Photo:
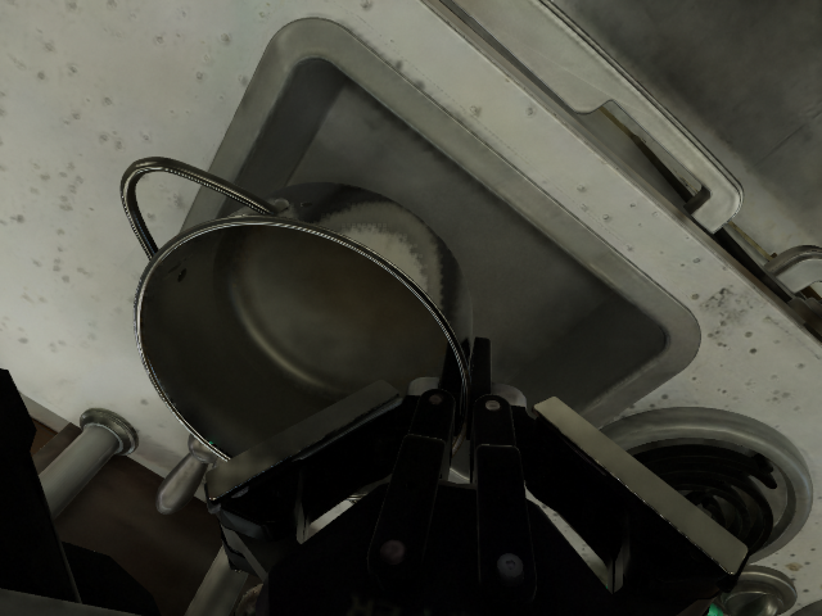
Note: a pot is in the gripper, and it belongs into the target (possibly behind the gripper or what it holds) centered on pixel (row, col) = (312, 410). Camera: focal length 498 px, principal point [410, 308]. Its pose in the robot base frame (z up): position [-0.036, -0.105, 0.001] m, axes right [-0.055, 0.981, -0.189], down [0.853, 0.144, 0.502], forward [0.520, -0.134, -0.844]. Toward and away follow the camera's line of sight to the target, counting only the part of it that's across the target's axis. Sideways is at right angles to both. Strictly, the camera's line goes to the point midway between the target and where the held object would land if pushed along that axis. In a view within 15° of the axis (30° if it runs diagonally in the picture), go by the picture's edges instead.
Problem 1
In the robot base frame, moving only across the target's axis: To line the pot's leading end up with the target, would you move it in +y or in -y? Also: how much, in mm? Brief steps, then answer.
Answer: Move right ≈ 30.8 mm, along [0.34, 0.94, 0.00]
Move away from the camera ≈ 13.1 mm, along [0.94, -0.34, 0.00]
y: 30.8 × 0.94 + 13.1 × -0.34 = 24.5 mm
Final answer: +y, 24.5 mm
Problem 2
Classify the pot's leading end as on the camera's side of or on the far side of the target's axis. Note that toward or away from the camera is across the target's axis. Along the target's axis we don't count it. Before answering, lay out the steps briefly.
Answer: Leading end at [348, 300], target at [410, 312]
Gap along the axis ≈ 33.4 mm
Pushed straight in, it lands at [367, 269]
Its miss has a component of 20.7 px towards the camera
Scale that way ≈ 1.58 px/mm
Offset = 20.7 / 1.58 = 13.1 mm
Final answer: camera's side
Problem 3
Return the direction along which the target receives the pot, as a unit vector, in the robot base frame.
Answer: [0.00, 0.00, -1.00]
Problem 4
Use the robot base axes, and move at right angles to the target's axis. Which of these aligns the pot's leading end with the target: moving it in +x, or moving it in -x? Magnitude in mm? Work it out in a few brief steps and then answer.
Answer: Move right ≈ 30.8 mm, along [0.34, 0.94, 0.00]
Move away from the camera ≈ 13.1 mm, along [0.94, -0.34, 0.00]
x: 30.8 × 0.34 + 13.1 × 0.94 = 22.8 mm
Final answer: +x, 22.8 mm
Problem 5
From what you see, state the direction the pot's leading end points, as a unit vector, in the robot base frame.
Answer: [-0.01, 0.02, -1.00]
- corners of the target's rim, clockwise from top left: [305, 41], [679, 342], [477, 486], [180, 287]
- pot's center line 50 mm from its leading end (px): [308, 363]
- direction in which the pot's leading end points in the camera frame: [0.21, -0.51, 0.84]
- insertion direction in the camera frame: [0.19, -0.50, 0.84]
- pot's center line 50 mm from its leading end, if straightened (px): [310, 363]
